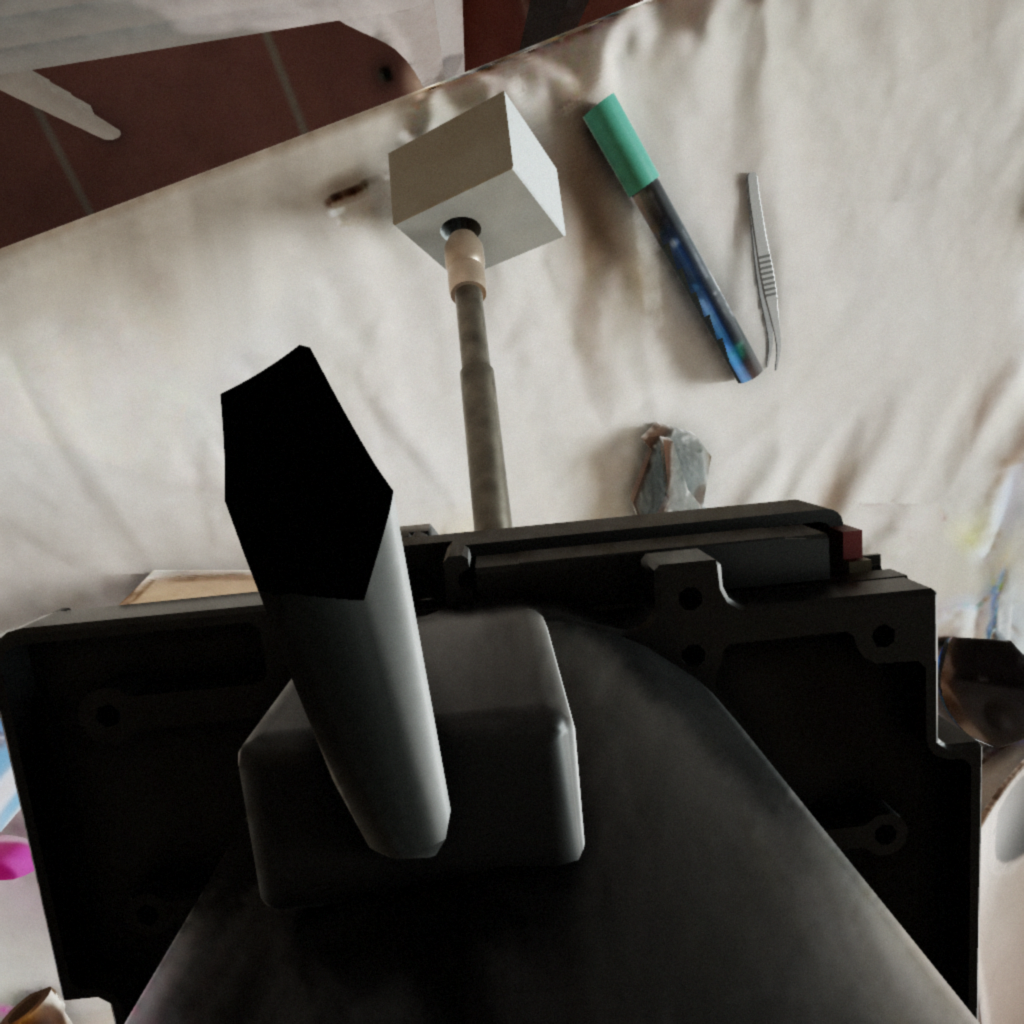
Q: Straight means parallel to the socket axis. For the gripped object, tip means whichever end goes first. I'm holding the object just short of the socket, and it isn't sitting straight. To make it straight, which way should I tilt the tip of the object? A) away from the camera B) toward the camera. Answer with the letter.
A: B
